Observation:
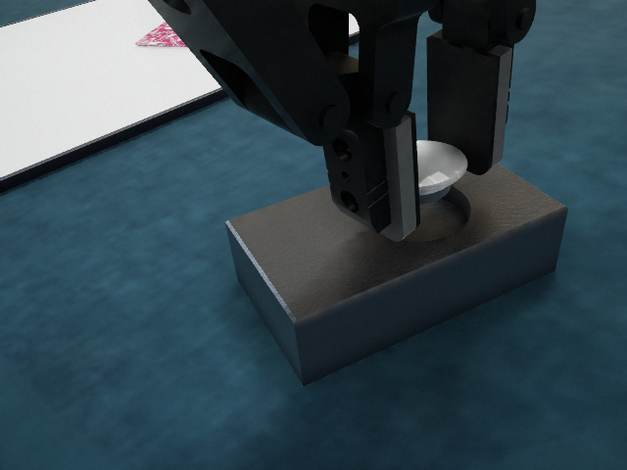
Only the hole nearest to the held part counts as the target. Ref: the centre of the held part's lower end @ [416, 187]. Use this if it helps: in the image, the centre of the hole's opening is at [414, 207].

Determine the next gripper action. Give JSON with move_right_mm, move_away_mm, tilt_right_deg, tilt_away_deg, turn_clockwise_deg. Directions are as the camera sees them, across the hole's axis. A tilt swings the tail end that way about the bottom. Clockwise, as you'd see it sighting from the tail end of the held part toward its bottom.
{"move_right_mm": -0.4, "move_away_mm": 2.6, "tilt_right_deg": 4, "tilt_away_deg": -3, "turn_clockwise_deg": 0}

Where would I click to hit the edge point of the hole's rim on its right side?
[471, 208]

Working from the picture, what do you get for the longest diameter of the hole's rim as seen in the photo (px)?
111 px

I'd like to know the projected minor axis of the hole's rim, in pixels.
63 px

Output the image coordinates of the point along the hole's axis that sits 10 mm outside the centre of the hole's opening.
[415, 179]

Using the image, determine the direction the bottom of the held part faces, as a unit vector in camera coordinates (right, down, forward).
[0.15, 0.82, 0.56]

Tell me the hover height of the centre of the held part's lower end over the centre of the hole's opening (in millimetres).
9.1 mm

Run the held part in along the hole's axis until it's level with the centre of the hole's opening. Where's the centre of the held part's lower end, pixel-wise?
[415, 212]

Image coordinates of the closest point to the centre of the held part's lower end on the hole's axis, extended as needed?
[415, 182]
